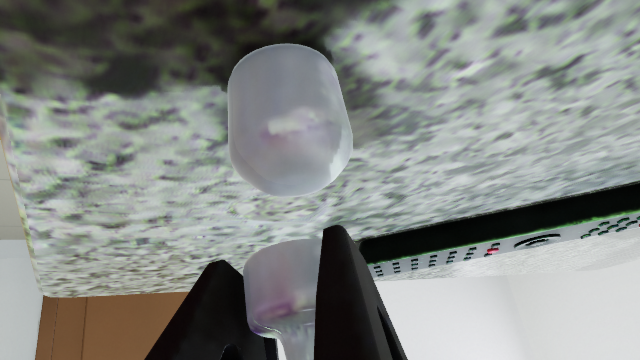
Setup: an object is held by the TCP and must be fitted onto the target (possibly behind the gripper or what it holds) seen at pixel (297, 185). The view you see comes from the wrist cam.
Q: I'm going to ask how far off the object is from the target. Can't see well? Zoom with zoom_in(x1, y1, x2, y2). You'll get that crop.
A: zoom_in(80, 20, 420, 360)
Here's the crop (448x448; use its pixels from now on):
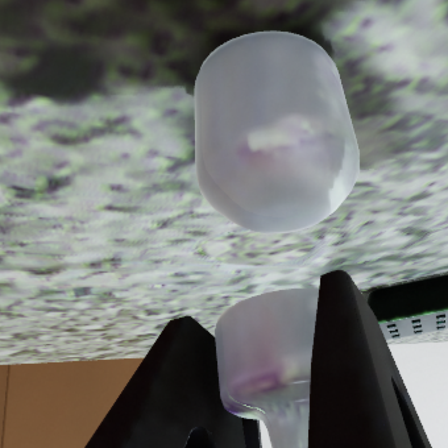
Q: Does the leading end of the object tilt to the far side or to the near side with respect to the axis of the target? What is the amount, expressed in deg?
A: 8.4 degrees to the far side
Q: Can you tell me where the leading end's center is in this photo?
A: [286, 316]
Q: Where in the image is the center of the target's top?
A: [286, 218]
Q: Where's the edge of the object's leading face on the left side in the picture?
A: [215, 326]
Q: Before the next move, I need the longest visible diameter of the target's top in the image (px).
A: 98
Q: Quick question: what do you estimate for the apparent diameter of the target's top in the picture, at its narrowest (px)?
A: 39
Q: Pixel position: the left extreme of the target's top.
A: [236, 225]
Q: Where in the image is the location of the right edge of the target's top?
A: [334, 211]
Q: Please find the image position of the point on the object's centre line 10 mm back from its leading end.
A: [294, 378]
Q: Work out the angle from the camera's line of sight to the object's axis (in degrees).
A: 67.9
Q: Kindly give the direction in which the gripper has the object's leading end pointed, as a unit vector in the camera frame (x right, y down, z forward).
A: [-0.15, -0.83, 0.54]
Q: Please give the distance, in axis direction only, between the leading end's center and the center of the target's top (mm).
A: 17.1
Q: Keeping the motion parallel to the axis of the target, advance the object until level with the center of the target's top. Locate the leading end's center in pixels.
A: [274, 220]
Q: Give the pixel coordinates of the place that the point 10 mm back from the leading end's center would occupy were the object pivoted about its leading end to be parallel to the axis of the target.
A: [294, 380]
